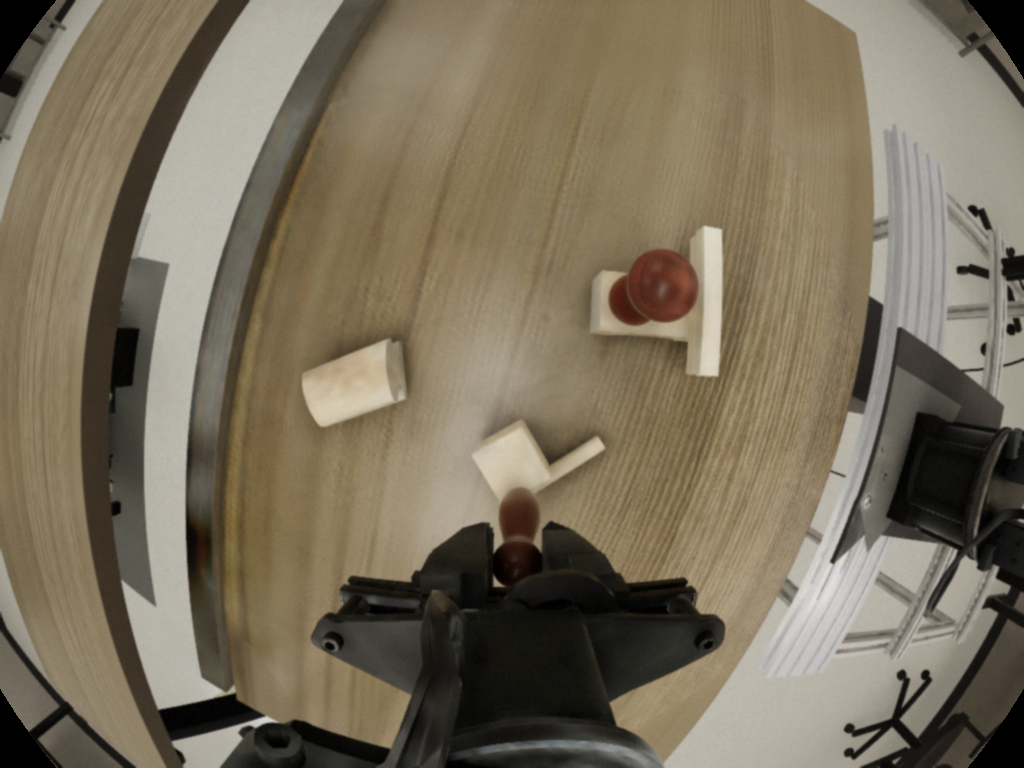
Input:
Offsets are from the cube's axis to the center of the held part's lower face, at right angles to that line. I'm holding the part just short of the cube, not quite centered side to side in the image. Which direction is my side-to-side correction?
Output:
Leftward.

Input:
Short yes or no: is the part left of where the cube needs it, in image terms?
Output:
No

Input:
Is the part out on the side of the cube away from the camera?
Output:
Yes

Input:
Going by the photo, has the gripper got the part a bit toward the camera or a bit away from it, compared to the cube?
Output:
A bit away from the camera, 17.1 mm.
